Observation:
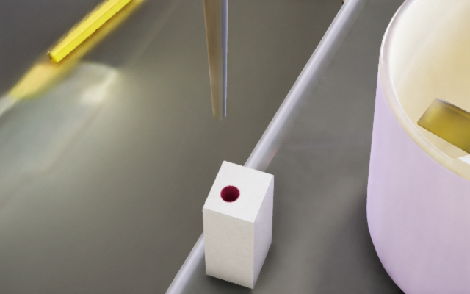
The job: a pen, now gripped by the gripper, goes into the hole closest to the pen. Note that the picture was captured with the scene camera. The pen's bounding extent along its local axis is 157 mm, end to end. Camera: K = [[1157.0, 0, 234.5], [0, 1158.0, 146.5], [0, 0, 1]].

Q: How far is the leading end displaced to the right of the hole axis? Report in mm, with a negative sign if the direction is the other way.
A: -2.7
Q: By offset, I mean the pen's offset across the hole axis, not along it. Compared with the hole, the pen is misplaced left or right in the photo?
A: Left
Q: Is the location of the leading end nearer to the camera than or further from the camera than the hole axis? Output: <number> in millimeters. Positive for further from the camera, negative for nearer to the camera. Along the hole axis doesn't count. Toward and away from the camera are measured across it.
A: 5.8
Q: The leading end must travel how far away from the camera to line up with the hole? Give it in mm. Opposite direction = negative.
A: -5.8
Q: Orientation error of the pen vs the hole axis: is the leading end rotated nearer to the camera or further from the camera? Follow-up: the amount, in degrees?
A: 0°
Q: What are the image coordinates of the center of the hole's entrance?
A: [230, 193]
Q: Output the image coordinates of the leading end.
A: [219, 117]
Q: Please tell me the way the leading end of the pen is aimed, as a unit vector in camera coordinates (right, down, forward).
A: [0.01, 0.58, 0.81]
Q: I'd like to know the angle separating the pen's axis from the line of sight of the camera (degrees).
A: 37
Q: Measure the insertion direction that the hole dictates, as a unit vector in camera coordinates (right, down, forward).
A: [0.01, 0.58, 0.81]
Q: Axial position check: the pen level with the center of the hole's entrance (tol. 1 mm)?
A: No
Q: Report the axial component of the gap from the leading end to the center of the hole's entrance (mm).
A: 33.6
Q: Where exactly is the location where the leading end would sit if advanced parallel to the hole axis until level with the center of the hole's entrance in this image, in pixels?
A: [221, 179]
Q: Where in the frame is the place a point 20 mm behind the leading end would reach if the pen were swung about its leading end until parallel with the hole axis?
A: [218, 75]
